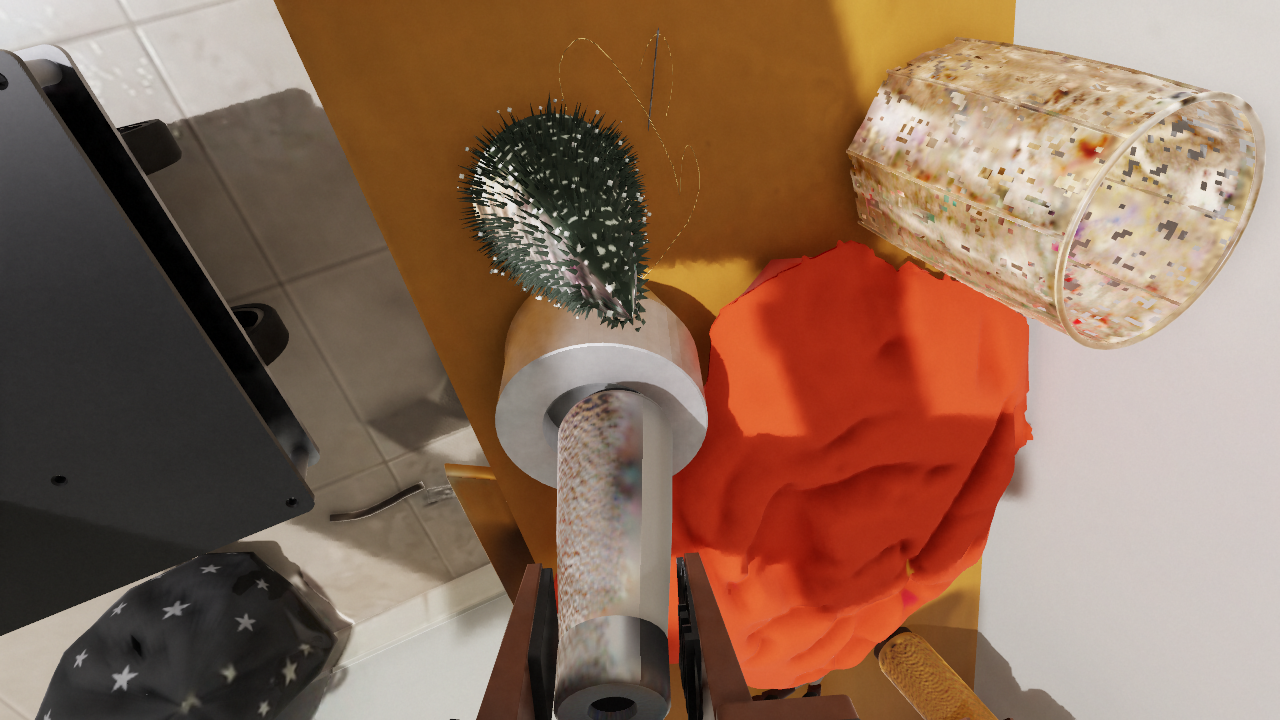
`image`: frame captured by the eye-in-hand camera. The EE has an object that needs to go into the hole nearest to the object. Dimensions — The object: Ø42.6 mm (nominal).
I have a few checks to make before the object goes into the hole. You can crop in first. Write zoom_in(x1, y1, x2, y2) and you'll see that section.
zoom_in(350, 200, 870, 720)
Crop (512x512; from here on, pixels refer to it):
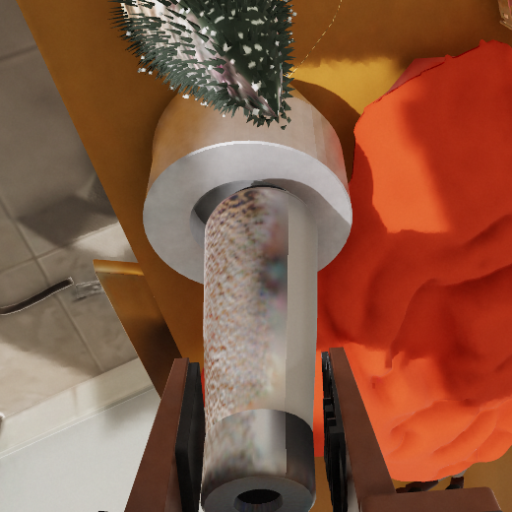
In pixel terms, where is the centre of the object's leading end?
(261, 215)
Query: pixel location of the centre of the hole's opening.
(248, 224)
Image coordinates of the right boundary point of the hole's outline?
(307, 224)
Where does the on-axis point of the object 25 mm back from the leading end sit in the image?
(261, 261)
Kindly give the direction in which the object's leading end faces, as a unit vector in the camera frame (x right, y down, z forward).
[-0.03, -0.59, 0.80]
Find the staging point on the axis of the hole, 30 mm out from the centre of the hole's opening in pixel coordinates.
(247, 281)
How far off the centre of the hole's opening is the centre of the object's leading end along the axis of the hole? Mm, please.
5 mm
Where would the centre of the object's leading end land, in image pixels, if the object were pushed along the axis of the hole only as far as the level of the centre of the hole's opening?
(261, 206)
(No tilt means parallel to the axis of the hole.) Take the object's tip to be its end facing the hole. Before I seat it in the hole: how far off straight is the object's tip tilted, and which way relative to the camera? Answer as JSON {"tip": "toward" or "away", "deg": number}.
{"tip": "away", "deg": 2}
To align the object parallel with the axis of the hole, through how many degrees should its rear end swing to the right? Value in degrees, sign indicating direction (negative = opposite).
1
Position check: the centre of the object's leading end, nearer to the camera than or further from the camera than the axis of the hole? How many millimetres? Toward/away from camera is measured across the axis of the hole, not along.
10 mm nearer
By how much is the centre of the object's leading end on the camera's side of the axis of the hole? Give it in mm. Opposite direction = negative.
10
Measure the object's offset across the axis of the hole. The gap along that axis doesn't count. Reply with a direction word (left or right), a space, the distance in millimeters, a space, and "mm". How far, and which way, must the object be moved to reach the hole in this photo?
left 5 mm
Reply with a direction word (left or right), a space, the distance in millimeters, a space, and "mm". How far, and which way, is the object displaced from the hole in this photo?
right 5 mm
